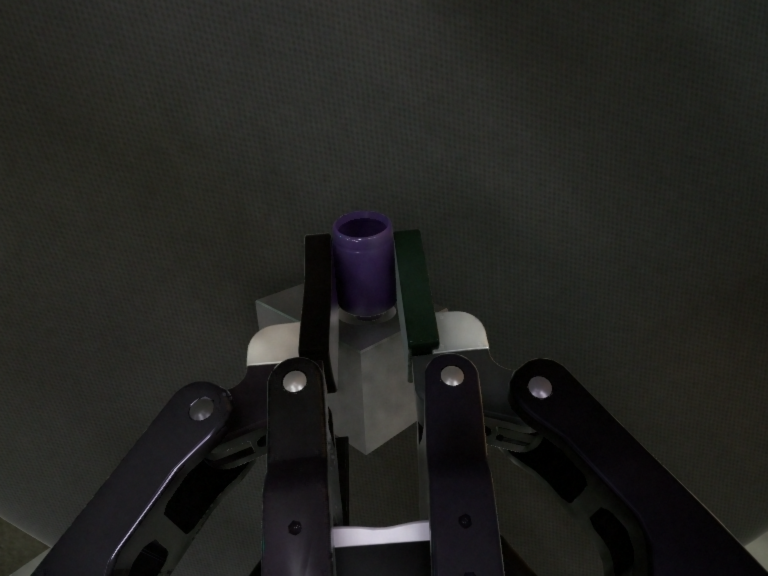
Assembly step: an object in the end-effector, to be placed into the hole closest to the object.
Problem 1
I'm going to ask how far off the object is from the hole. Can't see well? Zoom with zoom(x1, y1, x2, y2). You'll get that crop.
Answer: zoom(270, 170, 510, 410)
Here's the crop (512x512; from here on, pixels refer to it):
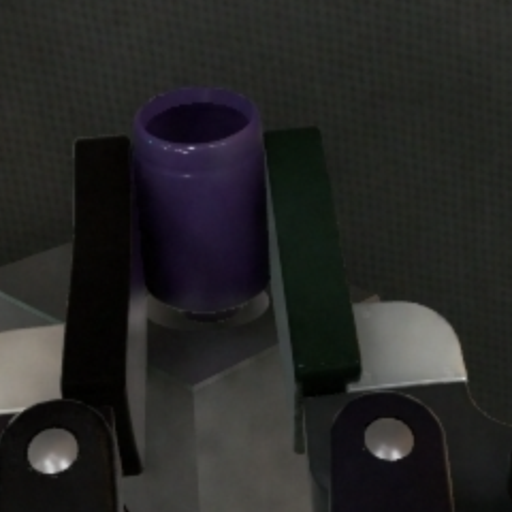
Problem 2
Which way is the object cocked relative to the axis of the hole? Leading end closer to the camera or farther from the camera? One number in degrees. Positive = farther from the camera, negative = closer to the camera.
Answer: 14
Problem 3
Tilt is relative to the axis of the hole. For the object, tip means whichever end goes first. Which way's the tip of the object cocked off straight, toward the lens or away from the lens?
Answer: Away
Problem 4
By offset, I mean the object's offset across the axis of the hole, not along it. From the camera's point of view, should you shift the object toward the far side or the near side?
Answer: The far side
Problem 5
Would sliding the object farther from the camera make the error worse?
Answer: No
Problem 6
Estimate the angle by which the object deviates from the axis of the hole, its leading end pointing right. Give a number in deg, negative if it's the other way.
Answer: 1
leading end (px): [210, 302]
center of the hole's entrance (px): [205, 302]
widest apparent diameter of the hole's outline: 127 px
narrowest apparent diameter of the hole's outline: 54 px
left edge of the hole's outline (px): [141, 305]
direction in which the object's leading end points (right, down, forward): [0.04, 0.80, 0.59]
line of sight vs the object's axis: 51°
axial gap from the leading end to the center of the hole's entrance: 3.5 mm
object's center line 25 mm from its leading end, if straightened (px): [201, 128]
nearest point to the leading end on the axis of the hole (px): [204, 280]
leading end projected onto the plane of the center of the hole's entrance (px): [211, 324]
